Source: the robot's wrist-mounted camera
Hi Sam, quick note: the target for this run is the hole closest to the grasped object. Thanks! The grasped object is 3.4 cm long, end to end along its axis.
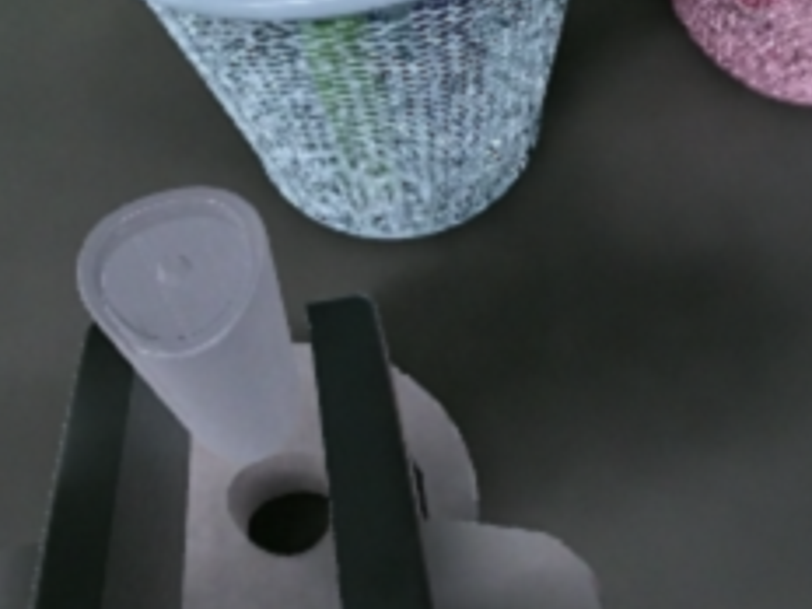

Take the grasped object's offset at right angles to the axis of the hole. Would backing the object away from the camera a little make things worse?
Yes
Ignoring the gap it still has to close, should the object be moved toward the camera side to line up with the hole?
Yes
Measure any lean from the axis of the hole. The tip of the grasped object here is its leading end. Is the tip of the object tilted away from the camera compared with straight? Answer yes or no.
yes
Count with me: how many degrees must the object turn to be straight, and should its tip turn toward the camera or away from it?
8 degrees, toward the camera.
